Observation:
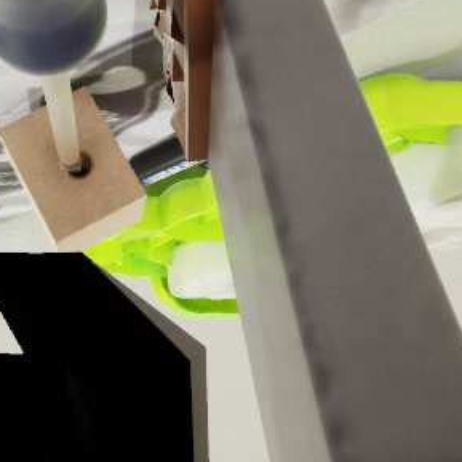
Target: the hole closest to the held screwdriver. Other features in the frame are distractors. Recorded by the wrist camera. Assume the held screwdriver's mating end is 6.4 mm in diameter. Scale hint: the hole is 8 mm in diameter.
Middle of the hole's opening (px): (78, 164)
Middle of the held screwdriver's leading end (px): (71, 170)
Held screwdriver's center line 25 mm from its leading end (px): (67, 147)
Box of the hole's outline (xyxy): [65, 152, 91, 177]
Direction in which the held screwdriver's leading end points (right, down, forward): [0.00, 0.33, 0.95]
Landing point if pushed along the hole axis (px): (72, 170)
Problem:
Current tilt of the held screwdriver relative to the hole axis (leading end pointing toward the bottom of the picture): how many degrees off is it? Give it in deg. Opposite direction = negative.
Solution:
0
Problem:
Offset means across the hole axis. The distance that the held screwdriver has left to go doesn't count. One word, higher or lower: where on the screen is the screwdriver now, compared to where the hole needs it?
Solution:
lower
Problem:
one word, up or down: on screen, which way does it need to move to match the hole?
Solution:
up
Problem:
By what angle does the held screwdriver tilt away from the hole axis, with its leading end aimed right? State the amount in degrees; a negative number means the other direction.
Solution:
1
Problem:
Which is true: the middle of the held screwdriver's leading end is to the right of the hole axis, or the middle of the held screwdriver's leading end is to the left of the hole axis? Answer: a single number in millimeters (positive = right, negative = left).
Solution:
-2
